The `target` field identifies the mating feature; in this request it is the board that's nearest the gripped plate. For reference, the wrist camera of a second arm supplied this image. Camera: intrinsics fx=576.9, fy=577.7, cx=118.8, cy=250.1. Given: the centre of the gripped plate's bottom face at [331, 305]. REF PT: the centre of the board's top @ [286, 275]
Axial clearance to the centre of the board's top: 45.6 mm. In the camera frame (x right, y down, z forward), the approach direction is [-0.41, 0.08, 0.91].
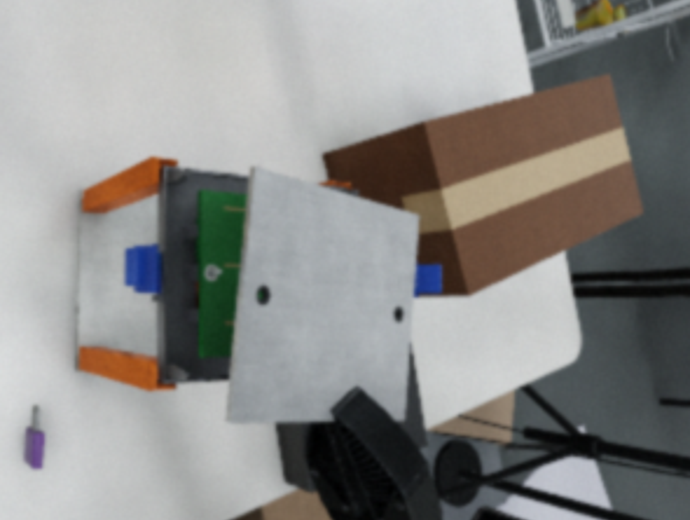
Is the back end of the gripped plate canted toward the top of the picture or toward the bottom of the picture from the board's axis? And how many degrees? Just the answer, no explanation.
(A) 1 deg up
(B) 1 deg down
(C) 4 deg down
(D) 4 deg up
C
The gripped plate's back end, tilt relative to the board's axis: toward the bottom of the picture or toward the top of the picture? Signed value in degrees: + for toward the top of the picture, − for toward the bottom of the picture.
-4
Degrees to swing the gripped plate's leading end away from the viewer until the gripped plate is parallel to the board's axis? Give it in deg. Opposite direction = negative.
7
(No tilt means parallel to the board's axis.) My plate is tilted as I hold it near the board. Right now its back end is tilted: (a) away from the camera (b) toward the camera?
a
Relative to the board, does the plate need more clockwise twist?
No.
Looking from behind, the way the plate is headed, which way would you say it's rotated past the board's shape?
Clockwise.
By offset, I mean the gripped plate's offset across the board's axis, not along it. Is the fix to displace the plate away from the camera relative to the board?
Yes
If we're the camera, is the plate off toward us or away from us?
toward us
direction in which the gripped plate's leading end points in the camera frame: [-0.52, 0.01, 0.86]
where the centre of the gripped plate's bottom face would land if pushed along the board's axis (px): [277, 304]
